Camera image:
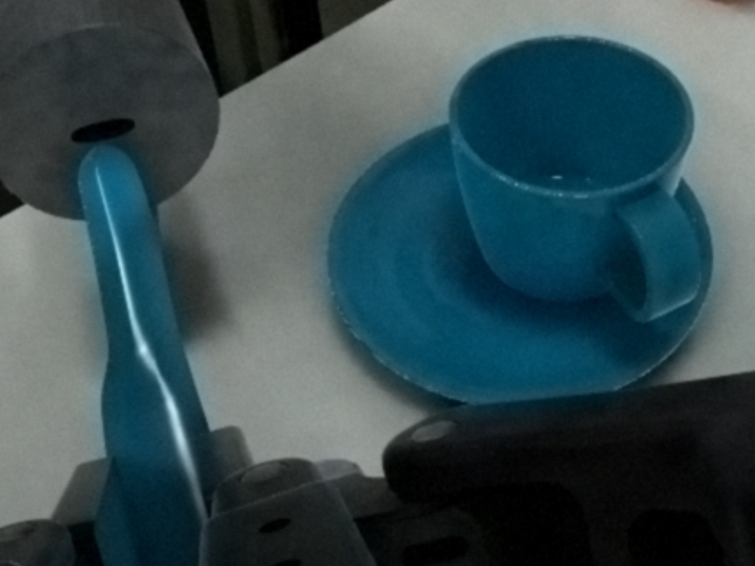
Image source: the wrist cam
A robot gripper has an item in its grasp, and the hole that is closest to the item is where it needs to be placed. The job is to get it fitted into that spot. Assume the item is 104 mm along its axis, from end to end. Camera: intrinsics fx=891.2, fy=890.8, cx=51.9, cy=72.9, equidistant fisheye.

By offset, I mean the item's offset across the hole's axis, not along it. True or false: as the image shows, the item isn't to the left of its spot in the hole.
False
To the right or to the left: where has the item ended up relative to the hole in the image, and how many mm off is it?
To the left, 1.1 mm
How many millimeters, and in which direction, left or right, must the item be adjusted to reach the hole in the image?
1.1 mm, right
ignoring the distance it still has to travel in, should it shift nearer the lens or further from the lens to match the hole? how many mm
nearer the lens, 1.9 mm
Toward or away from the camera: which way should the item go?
Toward the camera
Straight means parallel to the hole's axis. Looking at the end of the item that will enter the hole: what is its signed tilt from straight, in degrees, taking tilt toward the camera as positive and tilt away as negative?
11.8°
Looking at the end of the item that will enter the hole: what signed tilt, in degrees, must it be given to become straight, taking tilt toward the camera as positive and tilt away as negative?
-11.8°
